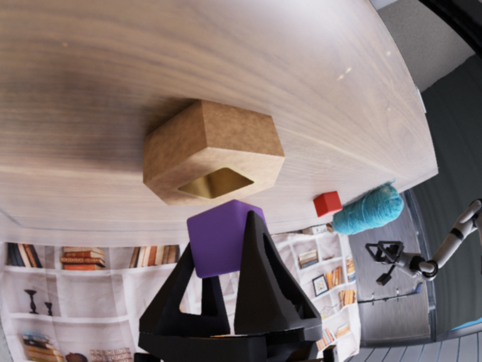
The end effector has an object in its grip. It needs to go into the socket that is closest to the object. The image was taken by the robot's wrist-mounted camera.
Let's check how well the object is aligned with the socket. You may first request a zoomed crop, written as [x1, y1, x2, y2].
[120, 90, 310, 280]
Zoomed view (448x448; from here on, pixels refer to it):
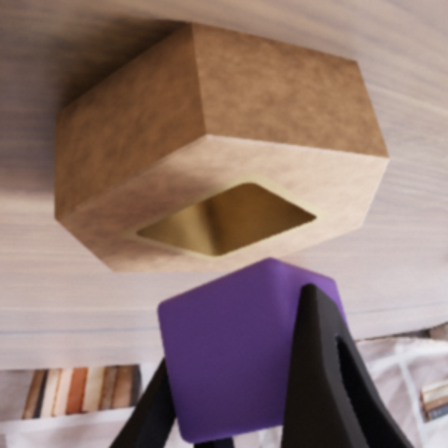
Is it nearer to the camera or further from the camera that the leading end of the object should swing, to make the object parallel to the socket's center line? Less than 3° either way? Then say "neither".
neither
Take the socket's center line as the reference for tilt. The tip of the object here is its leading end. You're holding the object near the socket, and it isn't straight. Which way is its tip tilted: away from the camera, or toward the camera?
away
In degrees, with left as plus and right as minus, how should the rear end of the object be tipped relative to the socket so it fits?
+2.2°
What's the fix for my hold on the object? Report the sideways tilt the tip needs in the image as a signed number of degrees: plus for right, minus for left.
2.2°
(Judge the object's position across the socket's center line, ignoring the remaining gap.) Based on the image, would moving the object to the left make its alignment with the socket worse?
No
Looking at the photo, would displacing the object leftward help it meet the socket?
Yes
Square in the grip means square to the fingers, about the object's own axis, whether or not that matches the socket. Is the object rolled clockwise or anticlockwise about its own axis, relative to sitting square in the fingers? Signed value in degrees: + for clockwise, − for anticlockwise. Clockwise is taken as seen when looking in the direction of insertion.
0.0
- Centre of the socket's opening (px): x=229, y=225
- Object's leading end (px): x=248, y=288
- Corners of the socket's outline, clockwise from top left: x=131, y=233, x=249, y=179, x=320, y=218, x=215, y=257
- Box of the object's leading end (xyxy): [153, 252, 334, 314]
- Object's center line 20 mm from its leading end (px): x=263, y=353
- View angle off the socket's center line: 68.8°
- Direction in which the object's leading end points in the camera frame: [-0.23, -0.89, 0.39]
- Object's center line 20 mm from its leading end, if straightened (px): x=260, y=353
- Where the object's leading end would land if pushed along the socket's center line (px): x=236, y=224
